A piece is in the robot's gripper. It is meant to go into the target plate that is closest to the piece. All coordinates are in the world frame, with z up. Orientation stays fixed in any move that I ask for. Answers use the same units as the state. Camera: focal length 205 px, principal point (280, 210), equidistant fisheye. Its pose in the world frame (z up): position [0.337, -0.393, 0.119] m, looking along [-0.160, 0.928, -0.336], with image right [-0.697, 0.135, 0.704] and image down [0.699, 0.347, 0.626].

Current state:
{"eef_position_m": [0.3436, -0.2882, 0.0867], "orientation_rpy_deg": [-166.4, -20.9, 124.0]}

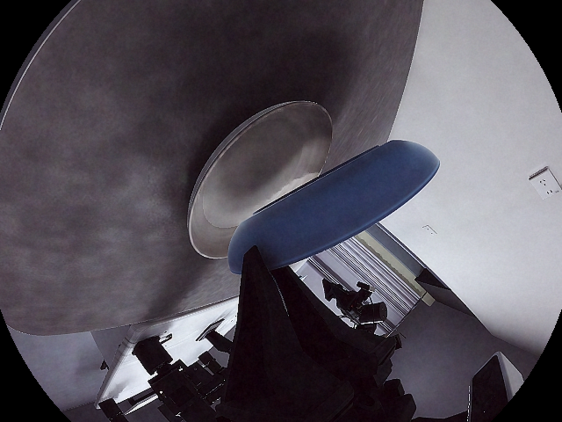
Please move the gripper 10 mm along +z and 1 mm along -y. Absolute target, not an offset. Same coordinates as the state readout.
[0.3436, -0.2892, 0.0967]
